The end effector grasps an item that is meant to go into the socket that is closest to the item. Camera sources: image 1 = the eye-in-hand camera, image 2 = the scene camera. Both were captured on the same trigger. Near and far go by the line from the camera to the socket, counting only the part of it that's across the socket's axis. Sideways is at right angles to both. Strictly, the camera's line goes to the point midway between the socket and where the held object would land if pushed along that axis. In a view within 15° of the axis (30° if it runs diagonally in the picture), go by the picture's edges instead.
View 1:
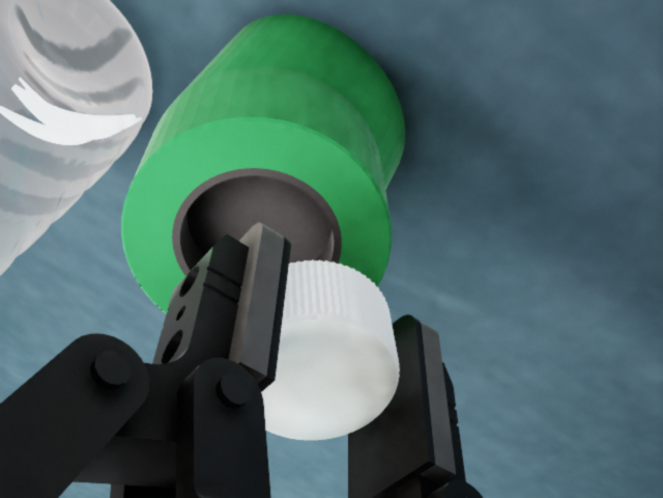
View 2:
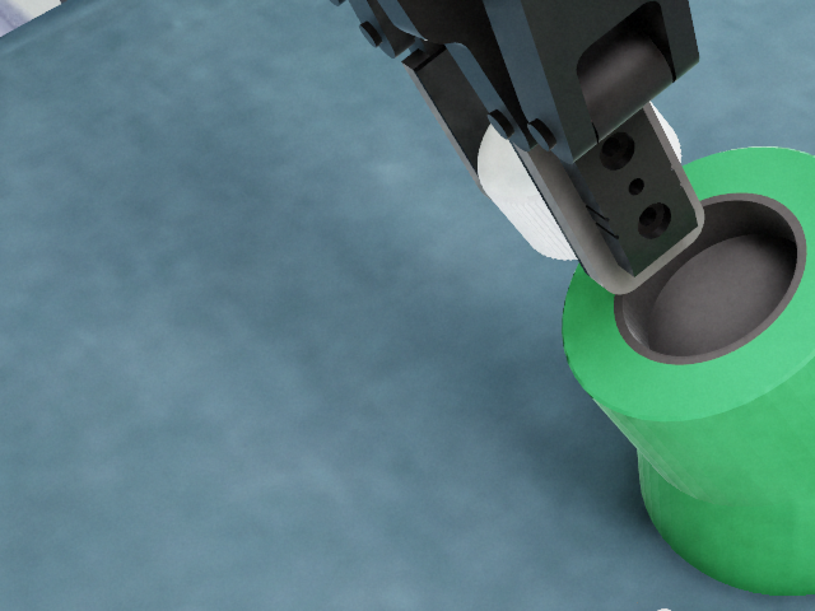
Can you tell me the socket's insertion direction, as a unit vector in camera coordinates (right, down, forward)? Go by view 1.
[-0.02, -0.54, 0.84]
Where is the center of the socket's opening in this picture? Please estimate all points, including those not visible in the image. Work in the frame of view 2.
(707, 276)
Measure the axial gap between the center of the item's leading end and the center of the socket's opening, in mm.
21.9
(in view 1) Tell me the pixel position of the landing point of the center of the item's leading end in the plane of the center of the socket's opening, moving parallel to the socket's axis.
(311, 265)
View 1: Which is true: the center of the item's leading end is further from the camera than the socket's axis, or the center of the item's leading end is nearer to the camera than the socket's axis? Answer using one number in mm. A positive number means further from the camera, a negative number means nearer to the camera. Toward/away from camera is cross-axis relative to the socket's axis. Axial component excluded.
4.9
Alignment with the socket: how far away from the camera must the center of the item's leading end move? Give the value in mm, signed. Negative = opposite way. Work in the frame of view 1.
-4.9
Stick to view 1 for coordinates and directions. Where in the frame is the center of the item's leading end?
(311, 324)
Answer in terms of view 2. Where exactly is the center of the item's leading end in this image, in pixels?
(601, 187)
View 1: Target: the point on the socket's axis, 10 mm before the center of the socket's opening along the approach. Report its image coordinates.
(254, 268)
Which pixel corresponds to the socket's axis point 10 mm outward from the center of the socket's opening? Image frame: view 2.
(683, 245)
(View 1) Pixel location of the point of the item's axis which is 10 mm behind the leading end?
(313, 356)
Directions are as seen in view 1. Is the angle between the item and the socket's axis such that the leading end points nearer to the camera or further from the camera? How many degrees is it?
1 degree nearer
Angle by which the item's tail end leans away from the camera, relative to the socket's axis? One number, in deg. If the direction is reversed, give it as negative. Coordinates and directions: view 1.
1
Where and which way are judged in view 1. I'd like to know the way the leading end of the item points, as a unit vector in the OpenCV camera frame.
[-0.07, -0.55, 0.83]
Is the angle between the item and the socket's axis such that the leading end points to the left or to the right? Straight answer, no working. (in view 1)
left
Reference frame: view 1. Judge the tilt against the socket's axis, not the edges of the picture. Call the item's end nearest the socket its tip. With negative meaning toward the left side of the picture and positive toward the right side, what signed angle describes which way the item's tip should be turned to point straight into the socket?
+3°
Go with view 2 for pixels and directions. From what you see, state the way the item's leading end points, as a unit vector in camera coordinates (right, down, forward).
[0.57, 0.57, 0.60]
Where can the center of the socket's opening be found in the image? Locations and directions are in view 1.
(257, 244)
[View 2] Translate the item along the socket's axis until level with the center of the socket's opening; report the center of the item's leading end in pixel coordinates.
(654, 257)
